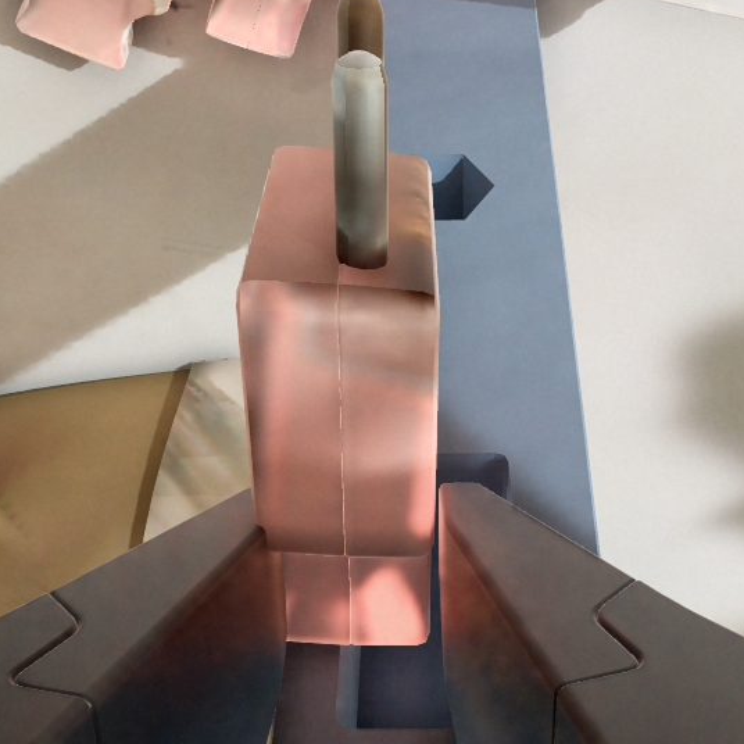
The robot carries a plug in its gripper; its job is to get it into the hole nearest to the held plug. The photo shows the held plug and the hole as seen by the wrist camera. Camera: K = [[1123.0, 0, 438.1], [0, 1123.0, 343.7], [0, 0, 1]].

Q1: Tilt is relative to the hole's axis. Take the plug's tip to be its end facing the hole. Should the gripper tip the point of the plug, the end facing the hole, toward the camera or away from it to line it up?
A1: Away from it
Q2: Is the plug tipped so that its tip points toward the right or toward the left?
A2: Its tip points toward the left.
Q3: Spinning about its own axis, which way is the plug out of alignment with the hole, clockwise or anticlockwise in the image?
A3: It's out anticlockwise.
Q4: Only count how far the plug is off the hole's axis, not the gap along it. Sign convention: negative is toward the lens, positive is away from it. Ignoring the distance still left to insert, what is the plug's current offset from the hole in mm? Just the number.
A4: -1.6
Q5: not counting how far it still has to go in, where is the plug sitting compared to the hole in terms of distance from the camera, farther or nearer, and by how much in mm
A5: nearer, 1.6 mm
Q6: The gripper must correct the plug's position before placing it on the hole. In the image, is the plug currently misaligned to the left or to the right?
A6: To the left
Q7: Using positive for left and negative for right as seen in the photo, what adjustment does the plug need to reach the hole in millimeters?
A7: -8.1 mm
